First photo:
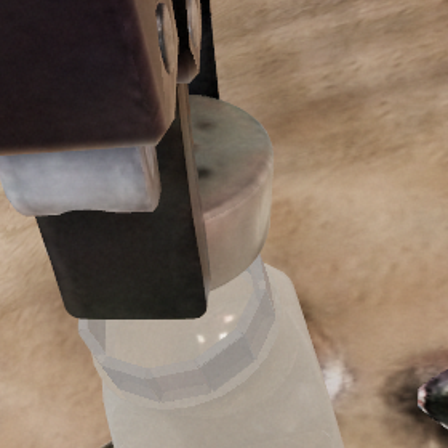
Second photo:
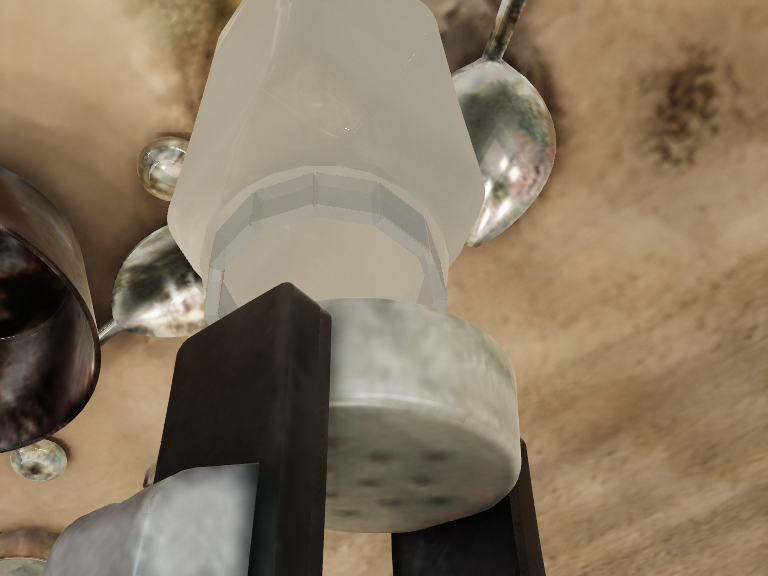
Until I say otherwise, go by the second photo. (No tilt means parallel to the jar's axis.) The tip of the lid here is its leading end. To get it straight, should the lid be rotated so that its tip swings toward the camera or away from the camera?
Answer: Away from the camera
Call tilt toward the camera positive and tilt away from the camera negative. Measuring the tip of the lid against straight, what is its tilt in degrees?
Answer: +15.0°
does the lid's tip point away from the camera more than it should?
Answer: no
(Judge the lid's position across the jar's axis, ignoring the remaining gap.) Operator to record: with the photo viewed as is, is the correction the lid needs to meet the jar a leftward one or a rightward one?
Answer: Leftward
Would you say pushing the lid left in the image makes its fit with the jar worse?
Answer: No
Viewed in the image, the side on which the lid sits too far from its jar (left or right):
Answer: Right
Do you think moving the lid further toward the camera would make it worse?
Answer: No
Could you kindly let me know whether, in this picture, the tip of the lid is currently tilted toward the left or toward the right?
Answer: The tip is tilted toward the right.
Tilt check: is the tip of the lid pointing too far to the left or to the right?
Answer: right
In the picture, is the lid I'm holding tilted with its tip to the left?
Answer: No
